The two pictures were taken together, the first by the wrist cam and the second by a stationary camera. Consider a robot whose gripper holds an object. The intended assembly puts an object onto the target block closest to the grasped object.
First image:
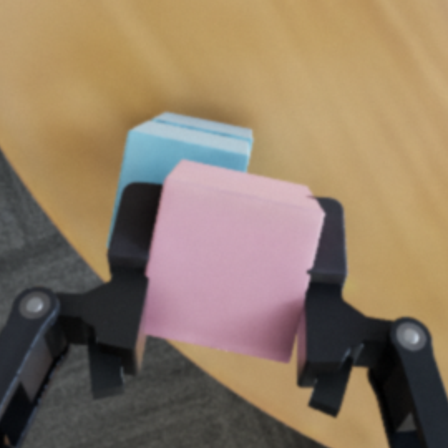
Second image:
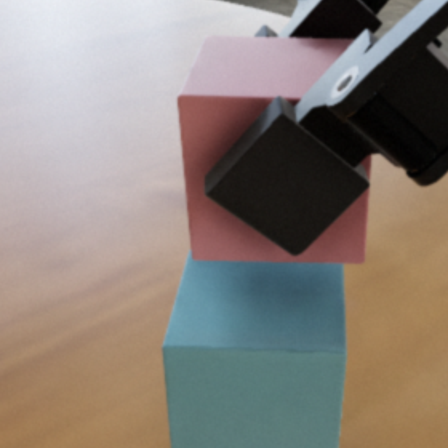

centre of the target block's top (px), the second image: [261, 295]
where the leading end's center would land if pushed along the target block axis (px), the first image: [232, 226]
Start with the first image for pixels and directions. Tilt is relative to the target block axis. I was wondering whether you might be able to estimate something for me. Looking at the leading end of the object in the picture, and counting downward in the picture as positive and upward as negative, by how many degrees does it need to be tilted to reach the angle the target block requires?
-2°
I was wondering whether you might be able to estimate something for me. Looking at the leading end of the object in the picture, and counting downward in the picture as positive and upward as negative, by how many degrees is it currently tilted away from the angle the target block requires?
+2°
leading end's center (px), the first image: [231, 234]
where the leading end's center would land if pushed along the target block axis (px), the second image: [282, 252]
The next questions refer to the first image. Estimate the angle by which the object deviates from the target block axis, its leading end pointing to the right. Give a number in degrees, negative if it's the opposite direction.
0
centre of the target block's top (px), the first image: [177, 202]
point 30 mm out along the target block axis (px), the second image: [261, 141]
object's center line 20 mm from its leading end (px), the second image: [281, 120]
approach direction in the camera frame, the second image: [-0.06, 0.83, 0.55]
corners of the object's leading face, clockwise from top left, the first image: [181, 158], [308, 185], [280, 308], [155, 282]
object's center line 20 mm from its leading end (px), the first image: [229, 257]
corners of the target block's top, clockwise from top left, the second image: [188, 246], [344, 252], [348, 354], [159, 348]
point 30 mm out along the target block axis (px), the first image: [160, 234]
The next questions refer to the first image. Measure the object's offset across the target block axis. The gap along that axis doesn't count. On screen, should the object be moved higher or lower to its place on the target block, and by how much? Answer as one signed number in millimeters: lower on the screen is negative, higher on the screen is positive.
+6.0 mm
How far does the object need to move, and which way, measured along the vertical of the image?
6.0 mm toward the top
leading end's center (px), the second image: [283, 219]
